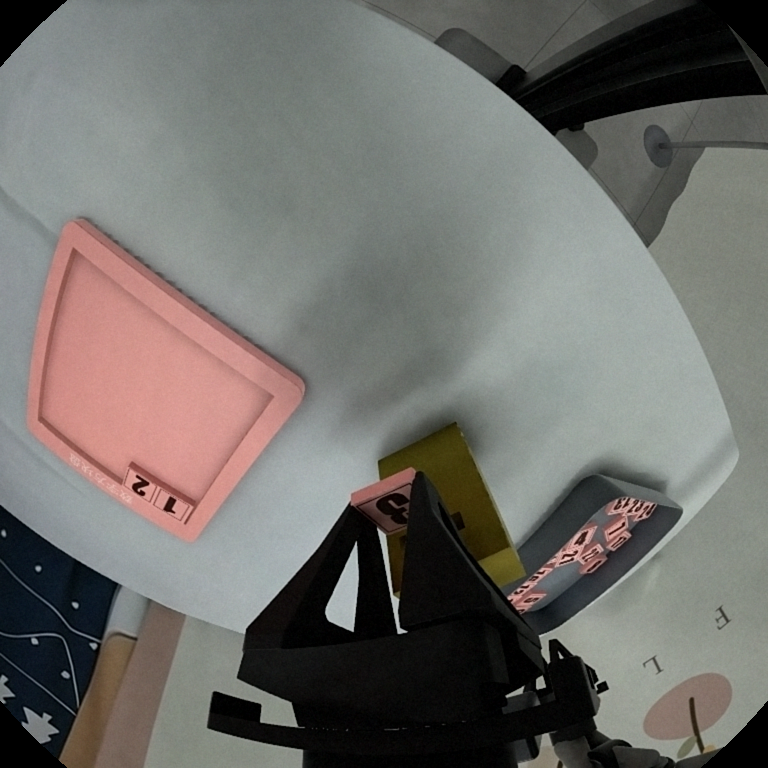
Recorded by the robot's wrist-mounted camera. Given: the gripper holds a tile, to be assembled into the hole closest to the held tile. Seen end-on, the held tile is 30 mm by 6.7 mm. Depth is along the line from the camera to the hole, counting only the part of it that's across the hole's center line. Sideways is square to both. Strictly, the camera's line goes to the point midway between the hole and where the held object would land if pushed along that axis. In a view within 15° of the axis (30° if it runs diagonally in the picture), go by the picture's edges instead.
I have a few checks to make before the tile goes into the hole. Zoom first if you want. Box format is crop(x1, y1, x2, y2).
crop(340, 460, 490, 610)
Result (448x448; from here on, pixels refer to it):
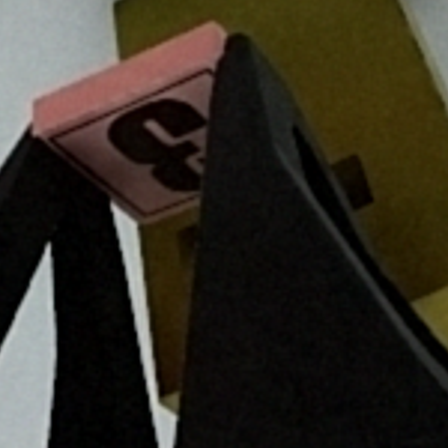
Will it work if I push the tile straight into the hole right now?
No. Tilt the tile's tail end 4° right and 3° away from the camera, pivoting on its leading end. Turn it 4° counterclockwise, as seen from its tail end. Then slide it straight in.
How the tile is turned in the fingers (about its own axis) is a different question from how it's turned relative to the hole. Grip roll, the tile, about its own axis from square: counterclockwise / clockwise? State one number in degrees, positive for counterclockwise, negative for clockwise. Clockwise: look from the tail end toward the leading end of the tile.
1
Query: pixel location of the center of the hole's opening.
(271, 219)
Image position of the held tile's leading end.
(222, 177)
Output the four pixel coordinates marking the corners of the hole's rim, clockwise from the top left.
(175, 231), (357, 152), (374, 202), (183, 282)
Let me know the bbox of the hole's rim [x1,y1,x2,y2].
[175, 152, 374, 282]
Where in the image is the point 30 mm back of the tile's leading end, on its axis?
(120, 80)
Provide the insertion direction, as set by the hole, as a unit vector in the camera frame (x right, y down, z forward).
[0.49, 0.75, 0.44]
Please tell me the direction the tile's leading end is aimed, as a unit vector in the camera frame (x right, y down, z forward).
[0.52, 0.69, 0.50]
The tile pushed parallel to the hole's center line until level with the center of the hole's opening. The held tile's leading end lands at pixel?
(263, 224)
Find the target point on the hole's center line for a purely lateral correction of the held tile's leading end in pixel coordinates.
(230, 172)
